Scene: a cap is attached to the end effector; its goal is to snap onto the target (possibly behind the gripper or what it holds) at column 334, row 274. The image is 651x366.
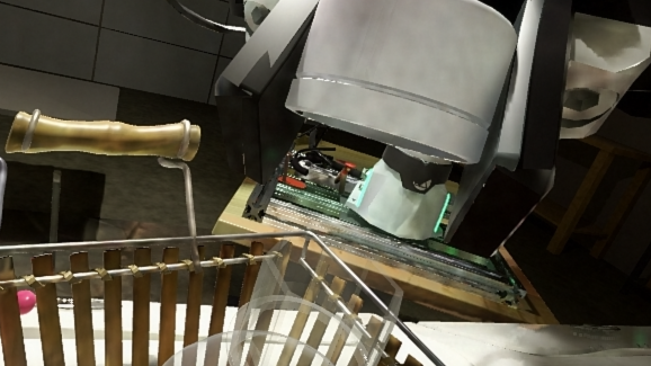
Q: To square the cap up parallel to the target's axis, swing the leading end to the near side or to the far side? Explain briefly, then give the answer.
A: If it were straight, the cap would be seen about 78° from end-on
It's seen about 93° from end-on
Its tail end leans 93 - 78 = 15° to the far side, so its leading end points to the near side
So: Far side

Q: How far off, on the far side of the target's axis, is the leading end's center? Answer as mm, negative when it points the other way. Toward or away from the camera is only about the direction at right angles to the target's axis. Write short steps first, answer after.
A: Leading end at (376, 136), target at (334, 274)
Gap along the axis ≈ 27.2 mm
Pushed straight on, it lands at (323, 278)
Its miss has a component of 8.0 px to the near side
Scale that way ≈ 2.91 px/mm
Offset = 8.0 / 2.91 = 2.7 mm
So: -2.7

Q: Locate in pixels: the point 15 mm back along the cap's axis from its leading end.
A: (405, 44)

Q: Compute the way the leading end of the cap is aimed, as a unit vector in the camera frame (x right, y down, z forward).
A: [-0.30, 0.95, 0.04]
